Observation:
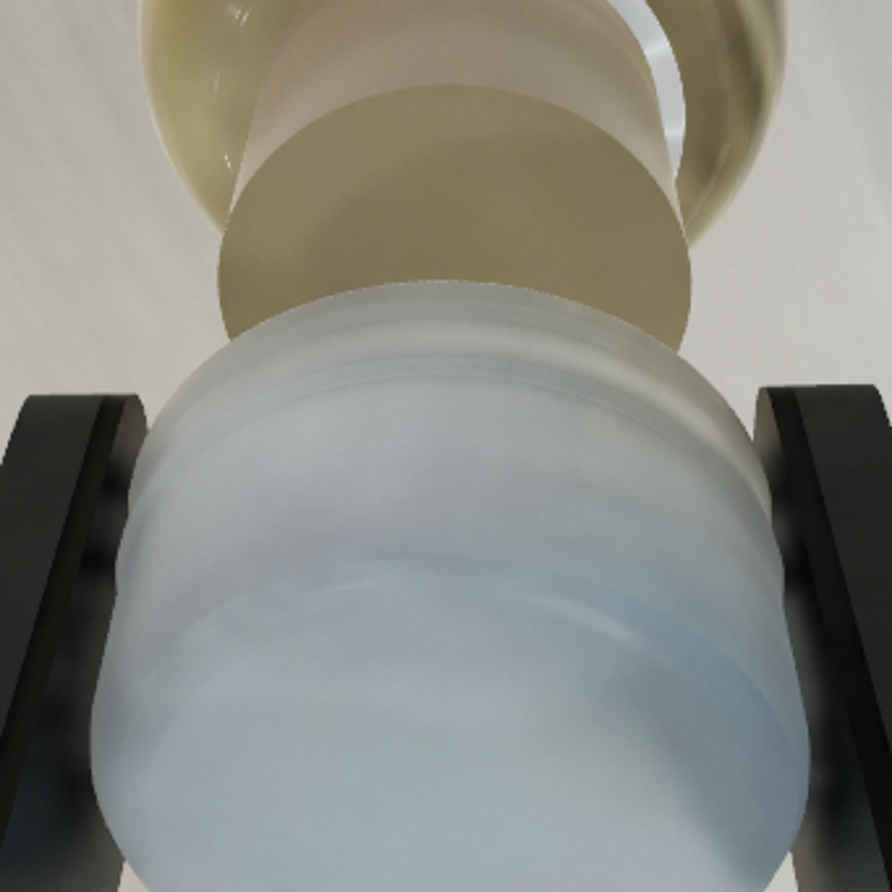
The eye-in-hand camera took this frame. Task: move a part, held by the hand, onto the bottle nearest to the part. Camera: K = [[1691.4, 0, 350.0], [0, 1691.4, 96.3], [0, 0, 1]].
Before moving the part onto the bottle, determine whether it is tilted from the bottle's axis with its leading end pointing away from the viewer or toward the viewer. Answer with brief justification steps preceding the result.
If it were straight, the part would be seen about 42° from end-on
It's seen about 45° from end-on
Its rear end leans 45 - 42 = 3° away from the viewer, so its leading end points toward the viewer
Answer: Toward
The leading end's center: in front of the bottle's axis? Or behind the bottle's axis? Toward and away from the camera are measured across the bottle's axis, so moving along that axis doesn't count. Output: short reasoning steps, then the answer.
Leading end at [447, 535], bottle at [451, 295]
Gap along the axis ≈ 21.2 mm
Pushed straight on, it lands at [452, 341]
Its miss has a component of 46.4 px away from the viewer
Scale that way ≈ 11.02 px/mm
Offset = 46.4 / 11.02 = 4.2 mm
Answer: Behind
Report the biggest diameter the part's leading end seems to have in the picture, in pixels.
641 px
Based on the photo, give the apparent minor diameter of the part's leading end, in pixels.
468 px
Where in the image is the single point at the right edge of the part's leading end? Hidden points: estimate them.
[769, 546]
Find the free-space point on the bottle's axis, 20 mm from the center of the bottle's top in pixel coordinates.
[446, 472]
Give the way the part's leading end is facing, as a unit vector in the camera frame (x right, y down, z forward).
[0.06, -0.51, 0.86]
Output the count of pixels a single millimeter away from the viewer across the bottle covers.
11.2
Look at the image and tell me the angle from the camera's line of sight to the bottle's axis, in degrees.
34°
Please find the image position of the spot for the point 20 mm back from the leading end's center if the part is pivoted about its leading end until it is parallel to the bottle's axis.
[439, 791]
